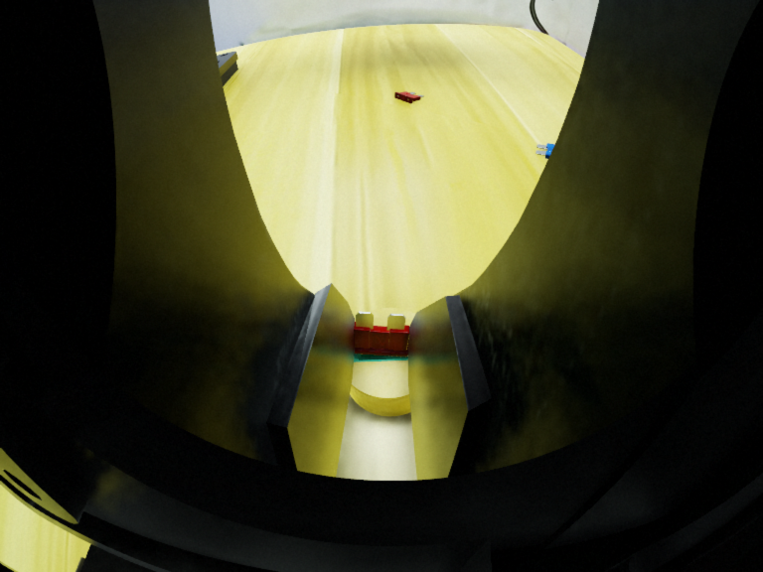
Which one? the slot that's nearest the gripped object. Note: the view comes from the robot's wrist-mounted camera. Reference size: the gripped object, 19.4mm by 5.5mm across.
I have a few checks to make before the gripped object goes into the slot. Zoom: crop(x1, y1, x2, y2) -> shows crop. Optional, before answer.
crop(290, 250, 430, 390)
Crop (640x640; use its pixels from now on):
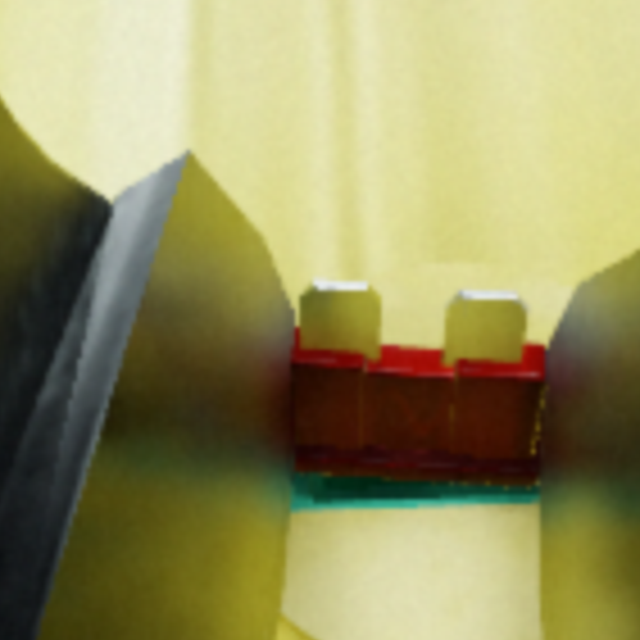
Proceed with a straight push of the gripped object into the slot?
Not yet. Tilt the gripped object's tail end 6 degrees to the left and 2 degrees toward the viewer, pivoting on its leading end. Twist it 4 degrees anticlockwise, as seen from its tail end. Move the gripped object 3.2 mm to the right. Then slide it straight in.
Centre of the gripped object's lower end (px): (405, 448)
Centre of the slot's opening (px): (451, 456)
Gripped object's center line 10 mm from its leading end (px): (409, 372)
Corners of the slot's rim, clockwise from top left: (310, 419), (590, 408), (596, 491), (308, 502)
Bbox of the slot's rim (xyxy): [308, 408, 596, 502]
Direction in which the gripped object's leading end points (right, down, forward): [-0.04, 0.65, 0.76]
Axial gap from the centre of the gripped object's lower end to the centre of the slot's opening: 1.9 mm
